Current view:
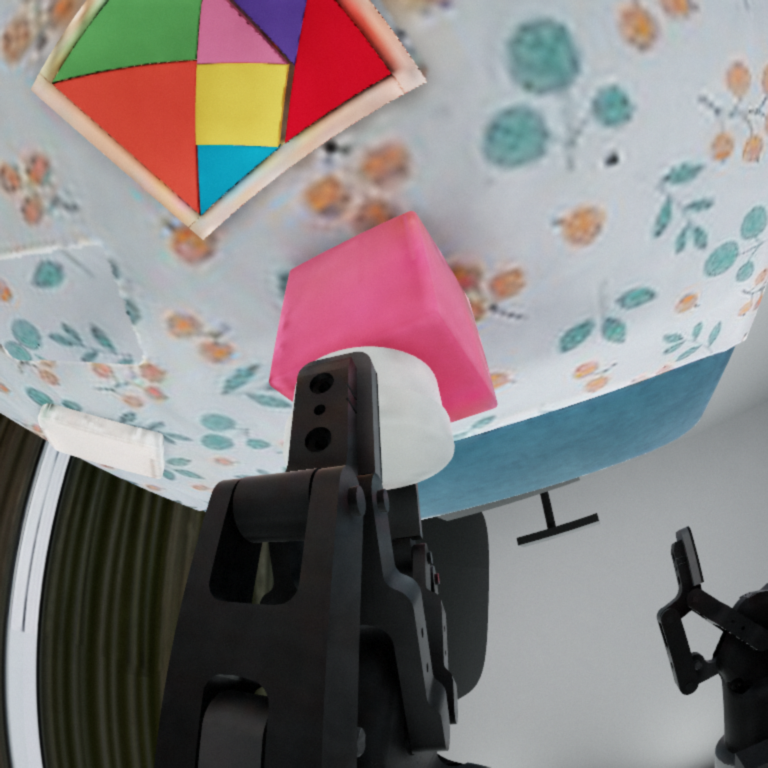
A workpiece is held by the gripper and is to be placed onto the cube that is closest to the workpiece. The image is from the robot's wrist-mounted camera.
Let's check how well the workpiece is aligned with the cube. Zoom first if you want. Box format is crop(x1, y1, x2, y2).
crop(110, 110, 580, 580)
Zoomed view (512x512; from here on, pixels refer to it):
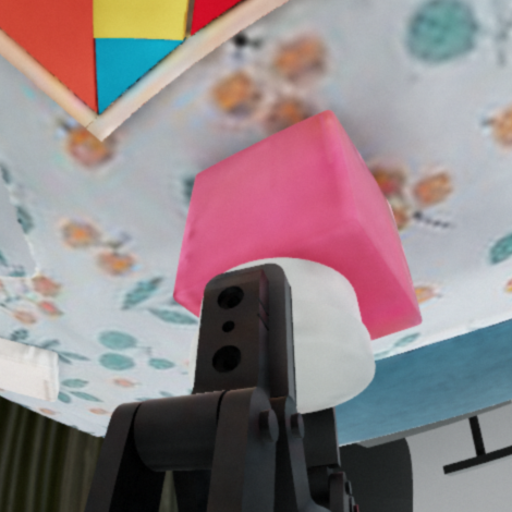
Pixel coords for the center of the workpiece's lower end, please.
(279, 305)
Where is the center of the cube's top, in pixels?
(307, 313)
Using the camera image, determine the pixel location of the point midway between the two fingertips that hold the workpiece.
(279, 344)
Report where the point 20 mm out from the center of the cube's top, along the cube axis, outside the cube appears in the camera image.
(312, 361)
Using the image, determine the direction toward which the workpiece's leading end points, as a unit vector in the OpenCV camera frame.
[-0.07, -0.79, 0.61]
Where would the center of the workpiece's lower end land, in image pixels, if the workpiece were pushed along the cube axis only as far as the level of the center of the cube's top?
(279, 297)
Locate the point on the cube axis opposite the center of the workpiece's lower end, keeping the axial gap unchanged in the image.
(308, 321)
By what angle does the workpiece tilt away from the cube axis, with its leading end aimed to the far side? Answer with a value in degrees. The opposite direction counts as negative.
+2
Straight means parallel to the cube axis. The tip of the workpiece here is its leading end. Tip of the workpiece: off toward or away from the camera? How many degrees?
Away, 2°
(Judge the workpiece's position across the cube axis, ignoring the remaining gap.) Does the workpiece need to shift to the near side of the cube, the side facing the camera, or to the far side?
far
